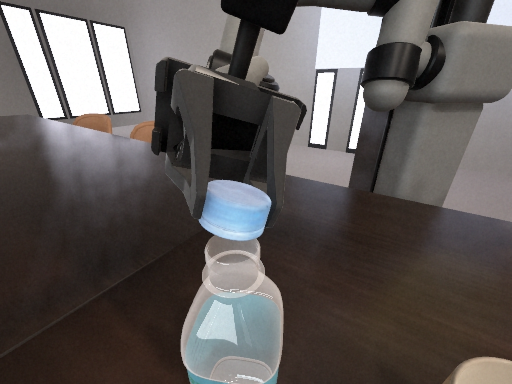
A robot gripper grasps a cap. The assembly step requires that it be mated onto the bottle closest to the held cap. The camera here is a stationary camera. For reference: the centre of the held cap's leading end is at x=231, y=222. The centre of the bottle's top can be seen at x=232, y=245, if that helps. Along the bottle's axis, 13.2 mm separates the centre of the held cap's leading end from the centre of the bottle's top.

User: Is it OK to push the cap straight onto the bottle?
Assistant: No. Tilt the cap's top 15° to the left and 5° nearer to the camera, pivoting on its lower end. Move the cap 0.6 mm nearer to the camera. Then guide it straight on.
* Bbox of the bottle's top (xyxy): [204, 229, 260, 265]
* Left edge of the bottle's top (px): x=204, y=247
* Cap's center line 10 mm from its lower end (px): x=236, y=202
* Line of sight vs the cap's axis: 63°
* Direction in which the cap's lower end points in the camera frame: [-0.26, 0.91, 0.31]
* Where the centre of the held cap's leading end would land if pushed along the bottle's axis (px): x=232, y=245
